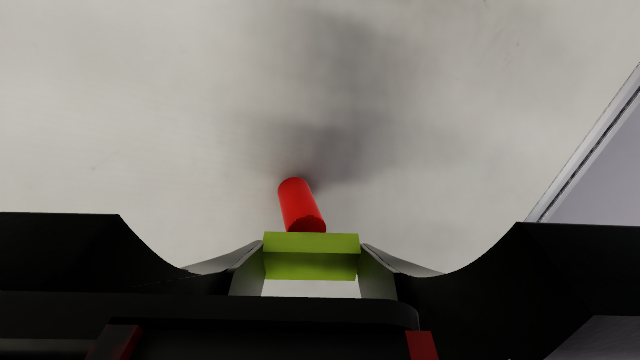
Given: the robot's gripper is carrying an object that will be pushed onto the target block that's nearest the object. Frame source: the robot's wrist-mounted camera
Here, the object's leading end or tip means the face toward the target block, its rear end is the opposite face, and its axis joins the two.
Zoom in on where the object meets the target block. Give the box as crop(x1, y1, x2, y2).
crop(270, 170, 420, 320)
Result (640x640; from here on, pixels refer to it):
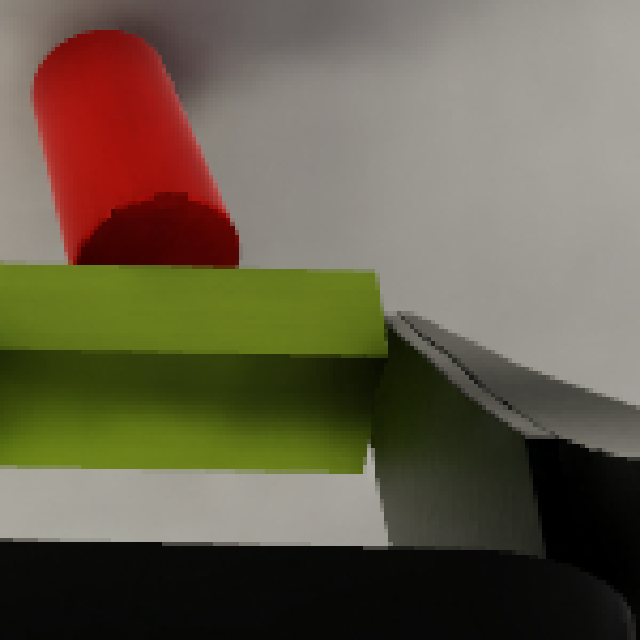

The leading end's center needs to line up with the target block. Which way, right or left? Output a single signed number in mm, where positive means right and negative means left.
0

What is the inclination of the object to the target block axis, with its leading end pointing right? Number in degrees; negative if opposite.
16

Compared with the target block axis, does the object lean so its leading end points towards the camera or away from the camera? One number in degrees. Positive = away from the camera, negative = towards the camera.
-8

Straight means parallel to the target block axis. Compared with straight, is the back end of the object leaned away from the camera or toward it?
Away from the camera

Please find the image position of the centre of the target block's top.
(157, 265)

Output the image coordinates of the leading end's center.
(175, 328)

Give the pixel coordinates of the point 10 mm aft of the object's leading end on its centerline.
(173, 394)

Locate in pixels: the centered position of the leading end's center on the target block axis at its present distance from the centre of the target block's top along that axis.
(178, 328)

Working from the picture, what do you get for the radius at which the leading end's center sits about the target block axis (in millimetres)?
0 mm
